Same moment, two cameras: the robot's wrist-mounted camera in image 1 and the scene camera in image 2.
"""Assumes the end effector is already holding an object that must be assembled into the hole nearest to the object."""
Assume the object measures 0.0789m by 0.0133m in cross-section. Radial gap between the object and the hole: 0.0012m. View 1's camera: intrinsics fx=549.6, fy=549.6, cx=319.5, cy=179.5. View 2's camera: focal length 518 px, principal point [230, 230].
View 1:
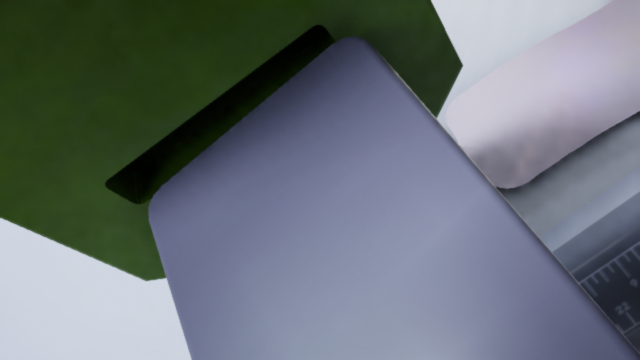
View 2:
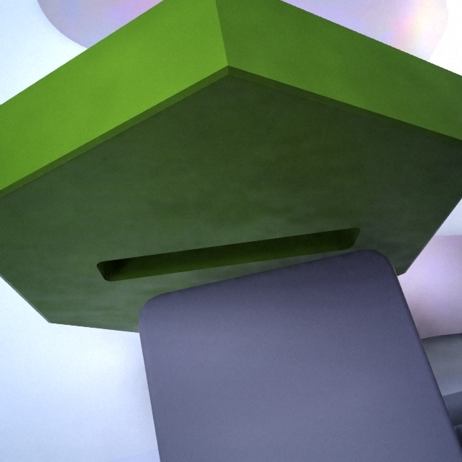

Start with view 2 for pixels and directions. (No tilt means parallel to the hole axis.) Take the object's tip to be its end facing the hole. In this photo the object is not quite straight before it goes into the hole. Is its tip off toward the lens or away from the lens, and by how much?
Toward the lens, 5°

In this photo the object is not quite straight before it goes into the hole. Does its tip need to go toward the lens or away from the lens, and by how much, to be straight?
Away from the lens, 5°

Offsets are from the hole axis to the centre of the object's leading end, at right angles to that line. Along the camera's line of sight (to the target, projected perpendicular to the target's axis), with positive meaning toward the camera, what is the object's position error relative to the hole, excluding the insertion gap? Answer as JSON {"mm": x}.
{"mm": -2.9}

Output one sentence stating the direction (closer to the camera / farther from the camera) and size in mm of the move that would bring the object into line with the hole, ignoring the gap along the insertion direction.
Move it 2.9 mm closer to the camera.

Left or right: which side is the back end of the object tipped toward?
Right

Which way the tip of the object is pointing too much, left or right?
It points too much to the left.

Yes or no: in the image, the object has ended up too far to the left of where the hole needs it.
No

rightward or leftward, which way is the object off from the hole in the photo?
rightward

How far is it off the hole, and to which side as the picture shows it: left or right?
8.3 mm to the right
